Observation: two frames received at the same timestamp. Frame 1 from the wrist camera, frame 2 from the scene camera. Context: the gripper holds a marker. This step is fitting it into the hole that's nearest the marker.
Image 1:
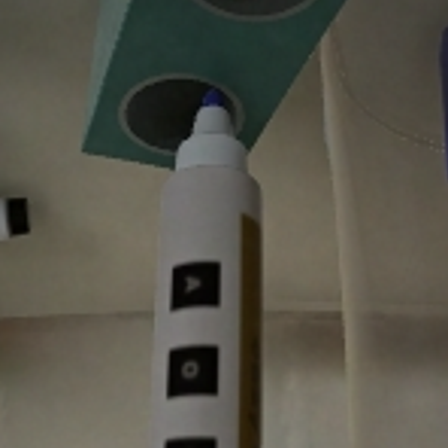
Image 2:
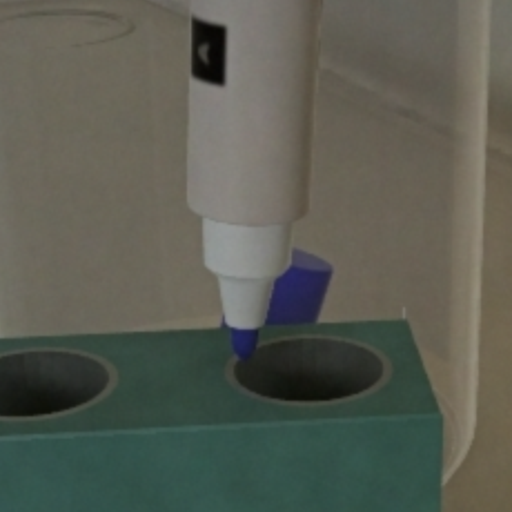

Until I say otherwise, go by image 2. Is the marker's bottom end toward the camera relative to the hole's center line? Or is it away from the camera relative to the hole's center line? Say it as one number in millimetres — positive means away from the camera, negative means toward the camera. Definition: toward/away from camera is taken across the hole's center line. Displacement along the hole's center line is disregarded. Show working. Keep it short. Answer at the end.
Image 2: leading end at [243, 359], hole at [308, 368]
Image 1: leading end at [213, 91], hole at [181, 117]
Let g be the gap along the axis, d the offset away from image 2's camera, and s the offset to the right in image 2
s ≈ -9.4 mm
In image 2 it looks 1.5 mm out along the axis: 0.91 g + 0.42 d + 0.01 s = 1.5
In image 1 it looks 5.8 mm across the axis (right is positive): 0.95 d - 0.32 s = 5.8
Solving: g = 0.4 mm, d = 2.9 mm
Final answer: +2.9
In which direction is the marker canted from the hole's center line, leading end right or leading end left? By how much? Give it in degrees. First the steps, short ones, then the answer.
Leading end at [243, 359]
30 mm back along its center line: [250, 160]
If it were straight, that would be at [235, 161]
The difference has a component of 14.9 px right
At about 7.28 px/mm, that's 14.9 / 7.28 = 2.0 mm
Its rear end leans asin(2.0 / 30) = 4° that way, so its leading end points left
Final answer: 4 degrees left
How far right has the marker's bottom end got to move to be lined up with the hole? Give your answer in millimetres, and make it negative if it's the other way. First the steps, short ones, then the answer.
Leading end at [243, 359], hole at [308, 368]
Gap along the axis ≈ 0.4 mm
Pushed straight in, it lands at [243, 361]
Its miss has a component of 64.9 px left
Scale that way ≈ 6.88 px/mm
Offset = 64.9 / 6.88 = 9.4 mm
Final answer: +9.4
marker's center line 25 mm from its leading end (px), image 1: [211, 199]
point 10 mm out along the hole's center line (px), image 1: [179, 154]
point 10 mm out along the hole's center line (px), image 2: [307, 304]
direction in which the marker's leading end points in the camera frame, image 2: [-0.06, 0.91, 0.42]
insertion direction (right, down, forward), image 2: [0.01, 0.90, 0.44]
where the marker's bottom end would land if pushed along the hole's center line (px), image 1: [213, 90]
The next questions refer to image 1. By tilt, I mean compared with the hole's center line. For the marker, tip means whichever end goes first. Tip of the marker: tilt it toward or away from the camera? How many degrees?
Away, 4°
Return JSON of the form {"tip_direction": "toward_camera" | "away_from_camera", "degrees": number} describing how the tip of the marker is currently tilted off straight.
{"tip_direction": "toward_camera", "degrees": 4}
